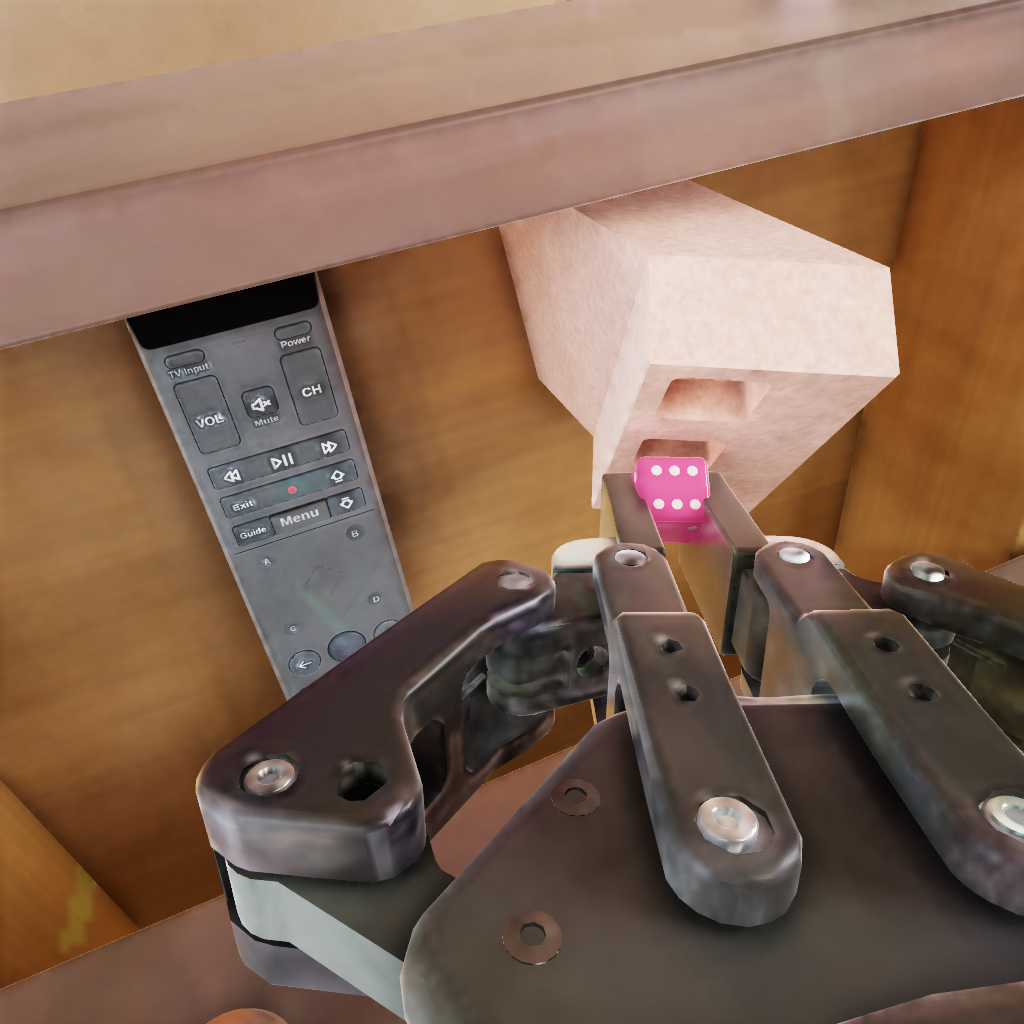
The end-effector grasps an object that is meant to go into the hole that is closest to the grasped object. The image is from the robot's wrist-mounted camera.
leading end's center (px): (665, 468)
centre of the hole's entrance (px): (677, 455)
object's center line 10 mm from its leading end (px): (668, 514)
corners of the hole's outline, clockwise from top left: (643, 438), (728, 442), (707, 471), (630, 466)
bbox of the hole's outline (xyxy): [630, 438, 728, 471]
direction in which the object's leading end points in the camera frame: [0.00, -0.94, 0.35]
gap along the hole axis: 5.8 mm
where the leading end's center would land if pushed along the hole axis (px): (665, 441)
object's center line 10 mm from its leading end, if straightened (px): (665, 515)
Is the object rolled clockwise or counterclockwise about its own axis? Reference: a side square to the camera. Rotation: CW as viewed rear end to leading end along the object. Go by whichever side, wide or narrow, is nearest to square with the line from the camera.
clockwise
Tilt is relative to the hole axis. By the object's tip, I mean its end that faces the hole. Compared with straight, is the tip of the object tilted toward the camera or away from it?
The tip is tilted 3.6° away from the camera.
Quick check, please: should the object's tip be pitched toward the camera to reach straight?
Yes
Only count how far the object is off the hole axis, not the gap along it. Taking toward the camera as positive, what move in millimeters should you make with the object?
-7.9 mm
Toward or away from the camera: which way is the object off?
Toward the camera
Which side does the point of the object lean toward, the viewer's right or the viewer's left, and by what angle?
The viewer's left, 3.9°
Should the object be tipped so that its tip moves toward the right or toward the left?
Its tip should move toward the right.
